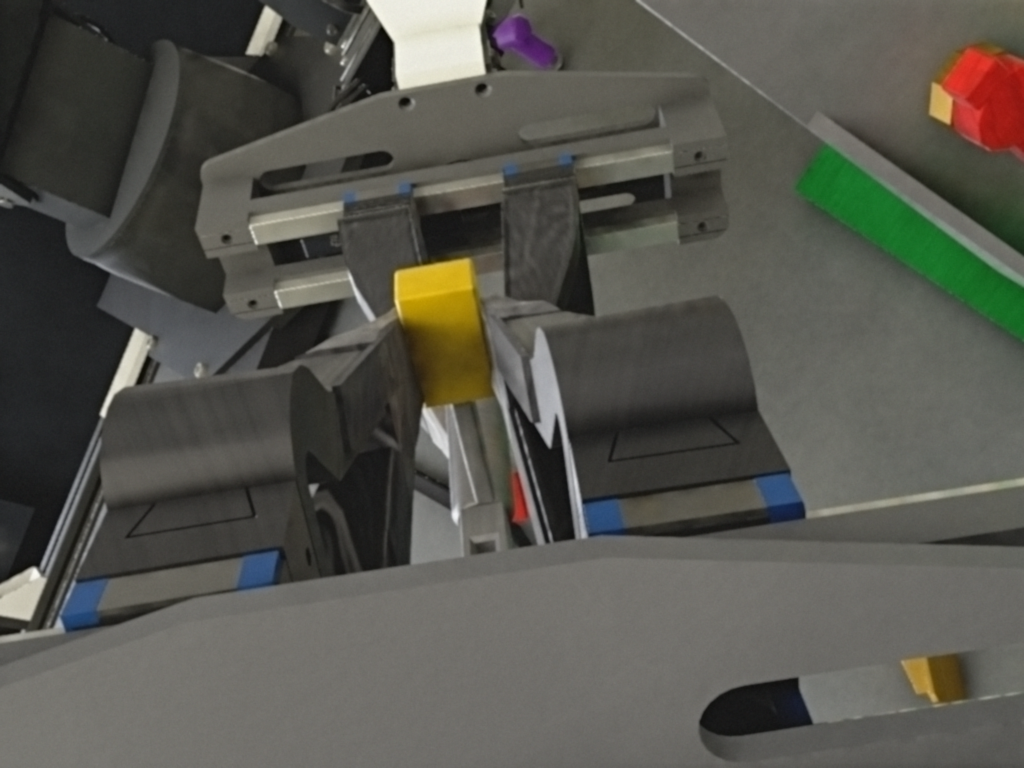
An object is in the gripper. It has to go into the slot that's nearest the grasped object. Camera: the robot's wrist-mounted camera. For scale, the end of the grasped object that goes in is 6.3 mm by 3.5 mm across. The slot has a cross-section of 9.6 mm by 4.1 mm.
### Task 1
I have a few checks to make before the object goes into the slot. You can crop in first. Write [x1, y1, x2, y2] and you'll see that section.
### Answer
[360, 380, 670, 690]
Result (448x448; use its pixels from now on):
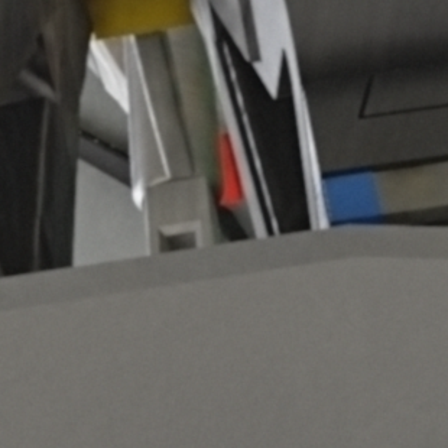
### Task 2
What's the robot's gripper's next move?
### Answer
Tilt the object's back end 3 degrees nearer to the camera, pivoting on its leading end. Move the object 3 mm to the left and 2 mm further from the camera. Then slide it straight in.
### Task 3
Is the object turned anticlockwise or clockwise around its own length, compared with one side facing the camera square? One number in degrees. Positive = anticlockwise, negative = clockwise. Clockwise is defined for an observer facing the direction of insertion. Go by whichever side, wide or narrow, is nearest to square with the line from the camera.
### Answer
-6
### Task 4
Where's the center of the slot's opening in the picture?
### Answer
(181, 257)
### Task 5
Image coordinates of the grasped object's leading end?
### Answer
(181, 167)
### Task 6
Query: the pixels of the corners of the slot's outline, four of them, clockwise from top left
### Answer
(162, 230), (196, 224), (202, 285), (167, 290)
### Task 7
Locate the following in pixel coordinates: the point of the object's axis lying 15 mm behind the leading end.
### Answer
(160, 79)
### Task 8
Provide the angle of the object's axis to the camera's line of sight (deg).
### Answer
44
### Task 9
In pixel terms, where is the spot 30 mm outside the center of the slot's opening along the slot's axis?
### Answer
(139, 103)
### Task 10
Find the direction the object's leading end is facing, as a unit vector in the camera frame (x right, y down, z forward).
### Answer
[0.15, 0.75, 0.65]
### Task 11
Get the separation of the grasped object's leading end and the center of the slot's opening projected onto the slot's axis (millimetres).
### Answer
19
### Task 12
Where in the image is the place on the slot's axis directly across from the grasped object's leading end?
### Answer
(155, 160)
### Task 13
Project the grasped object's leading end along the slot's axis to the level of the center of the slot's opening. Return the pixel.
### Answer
(206, 264)
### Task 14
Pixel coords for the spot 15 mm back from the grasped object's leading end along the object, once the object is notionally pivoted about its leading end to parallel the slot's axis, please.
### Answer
(159, 84)
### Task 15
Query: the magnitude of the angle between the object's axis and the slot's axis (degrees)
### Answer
3
